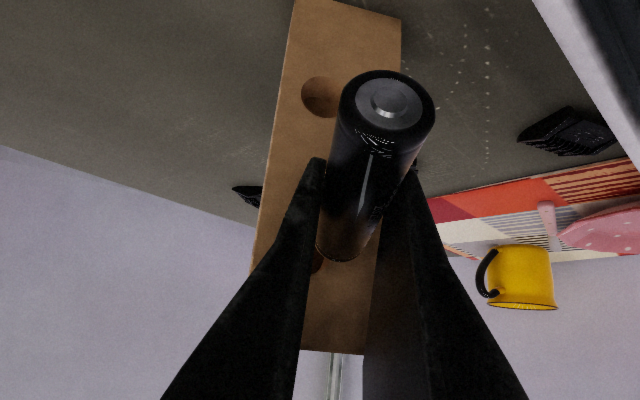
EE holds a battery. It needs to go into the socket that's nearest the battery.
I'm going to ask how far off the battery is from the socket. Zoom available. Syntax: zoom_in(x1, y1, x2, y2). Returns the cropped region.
zoom_in(240, 70, 480, 310)
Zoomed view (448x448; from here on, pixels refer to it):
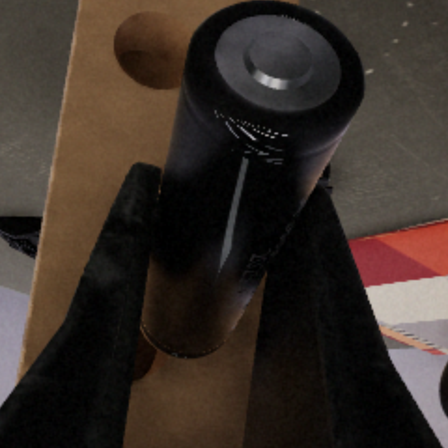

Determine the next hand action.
Swing the battery's tail end 8° to the right and 10° toward the bottom of the picture, pivoting on its leading end. Shift the battery 10.3 mm to the left and 2.0 mm toward the bottom of the picture. Then slide it straight in.

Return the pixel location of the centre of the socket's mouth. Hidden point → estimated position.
[126, 327]

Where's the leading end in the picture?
[185, 314]

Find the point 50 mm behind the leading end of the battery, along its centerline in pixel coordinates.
[242, 161]

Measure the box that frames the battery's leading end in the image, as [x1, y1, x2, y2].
[137, 270, 232, 361]

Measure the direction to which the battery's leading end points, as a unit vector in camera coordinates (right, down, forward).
[-0.09, 0.47, 0.88]

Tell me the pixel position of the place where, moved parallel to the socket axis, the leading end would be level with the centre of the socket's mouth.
[178, 319]

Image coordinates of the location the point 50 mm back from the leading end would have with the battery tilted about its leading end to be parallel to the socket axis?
[303, 228]

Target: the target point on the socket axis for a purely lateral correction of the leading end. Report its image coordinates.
[131, 322]
